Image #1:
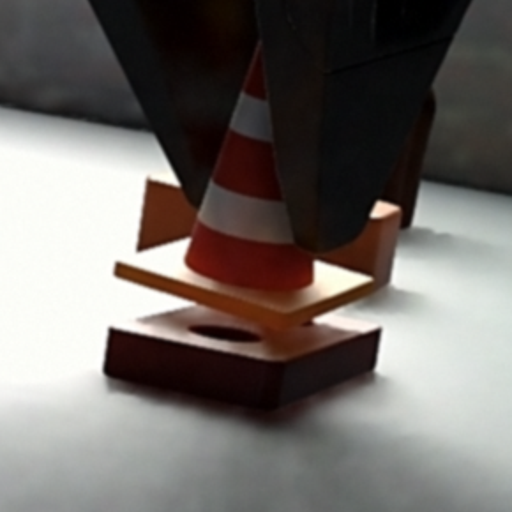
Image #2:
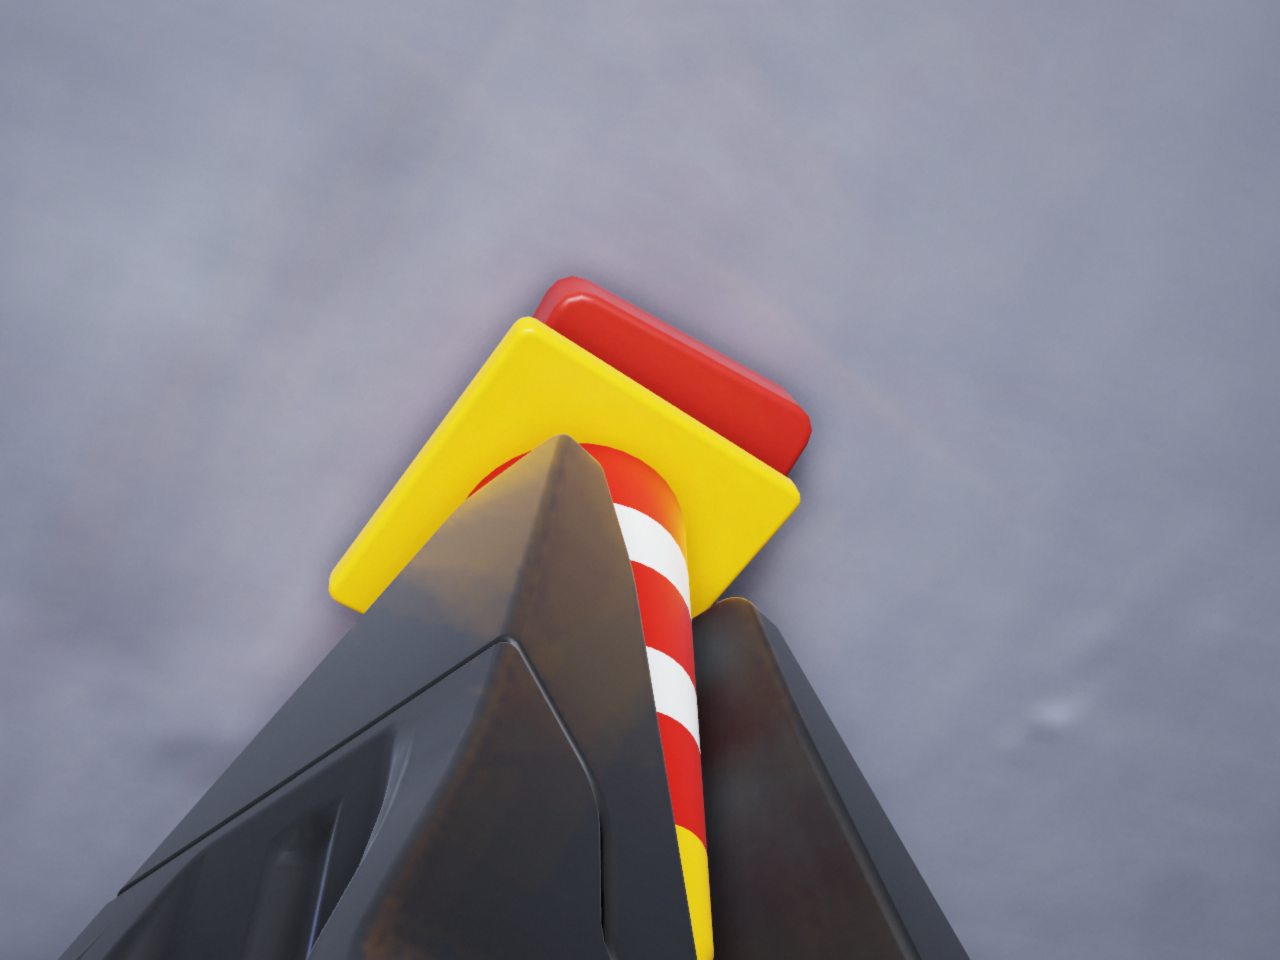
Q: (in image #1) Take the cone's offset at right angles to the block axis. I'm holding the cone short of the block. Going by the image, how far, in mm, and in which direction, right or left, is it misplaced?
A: 2.0 mm, left

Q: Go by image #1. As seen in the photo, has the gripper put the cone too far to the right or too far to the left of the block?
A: It has put it too far to the left.

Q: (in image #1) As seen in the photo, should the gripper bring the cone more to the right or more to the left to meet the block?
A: It should bring it more to the right.

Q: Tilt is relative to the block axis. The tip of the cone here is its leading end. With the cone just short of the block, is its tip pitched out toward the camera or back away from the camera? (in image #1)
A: Back away from the camera

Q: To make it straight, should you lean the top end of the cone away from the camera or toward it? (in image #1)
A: away

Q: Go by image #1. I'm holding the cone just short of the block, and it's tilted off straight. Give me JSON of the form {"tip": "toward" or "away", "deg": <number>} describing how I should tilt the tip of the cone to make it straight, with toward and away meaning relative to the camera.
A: {"tip": "toward", "deg": 7.6}

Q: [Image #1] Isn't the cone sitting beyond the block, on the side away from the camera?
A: Yes
